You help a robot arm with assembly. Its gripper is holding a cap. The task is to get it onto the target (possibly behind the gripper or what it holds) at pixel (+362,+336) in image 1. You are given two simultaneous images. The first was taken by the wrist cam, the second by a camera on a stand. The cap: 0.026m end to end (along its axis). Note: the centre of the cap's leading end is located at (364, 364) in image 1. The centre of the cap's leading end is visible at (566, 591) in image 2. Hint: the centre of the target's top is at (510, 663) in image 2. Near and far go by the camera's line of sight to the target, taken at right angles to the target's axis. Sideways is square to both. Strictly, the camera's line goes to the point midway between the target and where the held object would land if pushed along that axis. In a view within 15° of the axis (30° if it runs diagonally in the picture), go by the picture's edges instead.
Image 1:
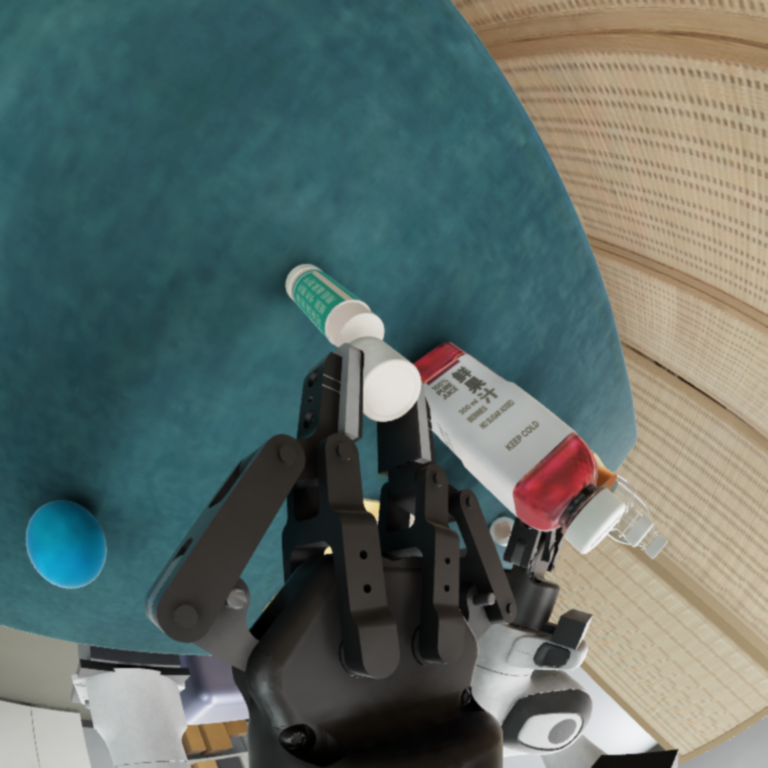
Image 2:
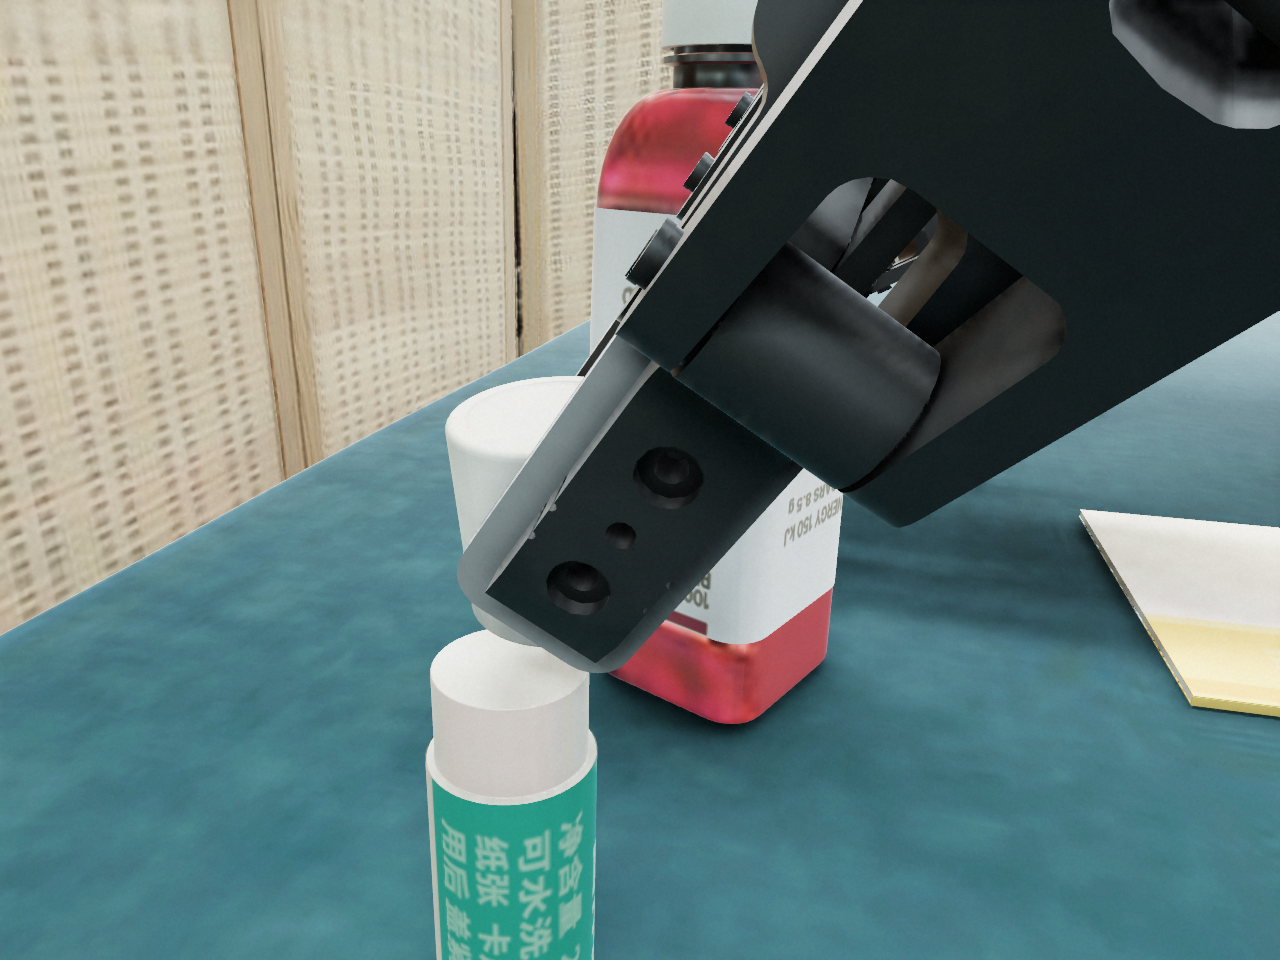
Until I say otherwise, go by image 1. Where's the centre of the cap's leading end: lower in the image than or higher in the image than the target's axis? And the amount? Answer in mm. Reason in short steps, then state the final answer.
Leading end at (364, 364), target at (362, 336)
Gap along the axis ≈ 12.4 mm
Pushed straight on, it lands at (352, 351)
Its miss has a component of 18.4 px toward the bottom of the picture
Scale that way ≈ 2.28 px/mm
Offset = 18.4 / 2.28 = 8.1 mm
Answer: lower, 8.1 mm
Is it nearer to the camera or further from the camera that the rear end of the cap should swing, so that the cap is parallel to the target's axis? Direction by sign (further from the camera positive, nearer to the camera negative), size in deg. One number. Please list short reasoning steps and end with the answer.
If it were straight, the cap would be seen about 40° from end-on
It's seen about 32° from end-on
Its rear end leans 40 - 32 = 8° nearer to the camera, so its leading end points further from the camera
Answer: 8
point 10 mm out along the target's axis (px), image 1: (373, 346)
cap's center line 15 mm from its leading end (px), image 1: (379, 379)
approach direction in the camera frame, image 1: [-0.48, -0.50, 0.72]
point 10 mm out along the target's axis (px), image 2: (508, 599)
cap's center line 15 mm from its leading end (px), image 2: (557, 491)
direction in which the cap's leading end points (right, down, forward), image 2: [0.05, 0.89, 0.45]
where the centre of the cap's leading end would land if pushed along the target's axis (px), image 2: (567, 671)
